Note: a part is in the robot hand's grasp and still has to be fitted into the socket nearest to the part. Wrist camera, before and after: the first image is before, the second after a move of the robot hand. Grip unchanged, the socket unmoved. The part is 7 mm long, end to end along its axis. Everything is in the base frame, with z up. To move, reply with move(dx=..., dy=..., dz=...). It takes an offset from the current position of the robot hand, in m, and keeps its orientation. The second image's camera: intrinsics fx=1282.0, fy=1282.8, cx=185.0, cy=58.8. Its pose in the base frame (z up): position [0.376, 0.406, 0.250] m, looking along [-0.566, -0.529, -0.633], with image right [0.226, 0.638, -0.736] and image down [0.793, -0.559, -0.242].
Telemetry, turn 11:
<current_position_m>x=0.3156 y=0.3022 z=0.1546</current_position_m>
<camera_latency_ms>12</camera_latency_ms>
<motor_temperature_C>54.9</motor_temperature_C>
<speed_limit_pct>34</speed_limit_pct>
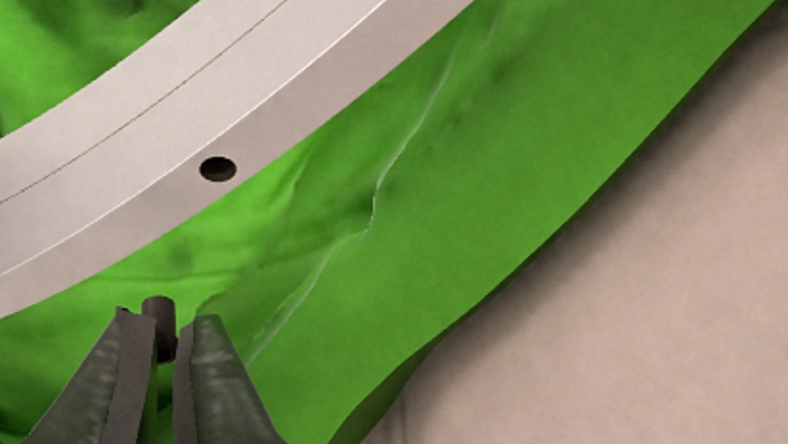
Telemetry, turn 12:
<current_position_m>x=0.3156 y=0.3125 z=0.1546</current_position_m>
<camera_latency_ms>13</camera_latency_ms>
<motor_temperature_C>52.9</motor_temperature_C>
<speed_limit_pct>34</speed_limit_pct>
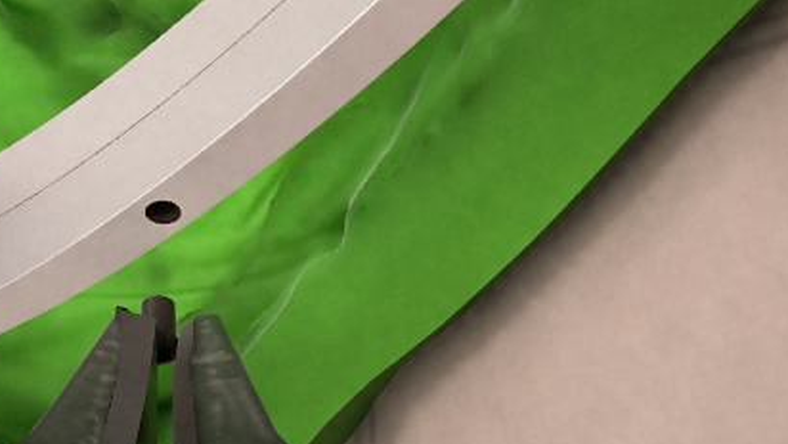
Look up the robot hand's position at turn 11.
x=0.3156 y=0.3022 z=0.1546
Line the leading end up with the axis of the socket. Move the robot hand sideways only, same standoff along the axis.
move(dx=-0.0013, dy=0.0053, dz=0.0037)
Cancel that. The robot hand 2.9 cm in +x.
move(dx=0.0290, dy=0.0000, dz=0.0000)
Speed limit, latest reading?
34%
